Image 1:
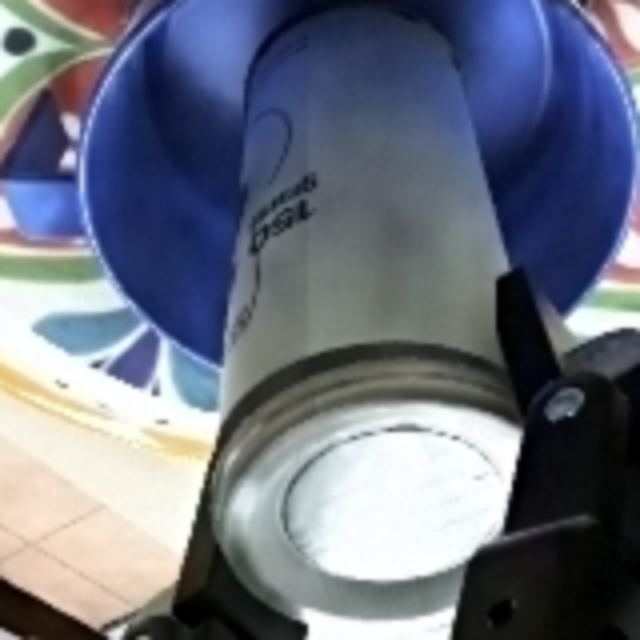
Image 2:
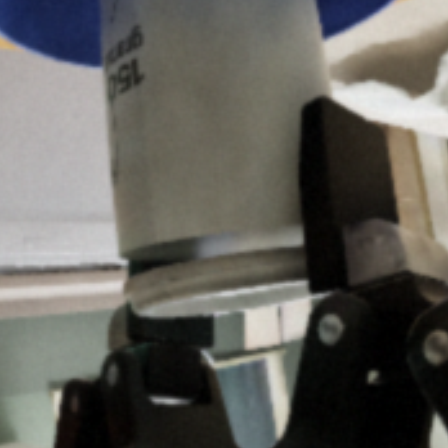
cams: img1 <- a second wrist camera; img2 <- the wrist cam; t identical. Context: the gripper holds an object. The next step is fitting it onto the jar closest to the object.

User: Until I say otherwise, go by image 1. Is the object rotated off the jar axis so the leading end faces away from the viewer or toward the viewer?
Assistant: Away

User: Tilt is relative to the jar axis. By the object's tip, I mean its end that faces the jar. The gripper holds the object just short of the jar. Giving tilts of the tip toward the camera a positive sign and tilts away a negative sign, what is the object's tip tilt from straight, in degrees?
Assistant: -5°
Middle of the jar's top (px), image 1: (386, 465)
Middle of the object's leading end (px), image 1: (393, 494)
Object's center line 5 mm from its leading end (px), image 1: (397, 523)
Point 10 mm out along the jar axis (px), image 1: (390, 523)
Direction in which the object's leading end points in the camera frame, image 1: [-0.11, -0.55, 0.83]
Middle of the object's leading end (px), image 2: (244, 271)
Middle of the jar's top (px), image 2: (238, 245)
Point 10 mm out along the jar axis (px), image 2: (244, 293)
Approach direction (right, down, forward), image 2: [-0.13, -0.97, 0.21]
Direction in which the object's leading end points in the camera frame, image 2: [-0.15, -0.95, 0.29]
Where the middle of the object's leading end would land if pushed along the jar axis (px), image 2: (240, 244)
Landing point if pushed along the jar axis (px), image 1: (391, 462)

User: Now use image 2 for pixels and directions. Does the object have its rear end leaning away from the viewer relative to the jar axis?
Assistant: No

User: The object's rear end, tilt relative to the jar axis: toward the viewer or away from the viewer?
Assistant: Toward
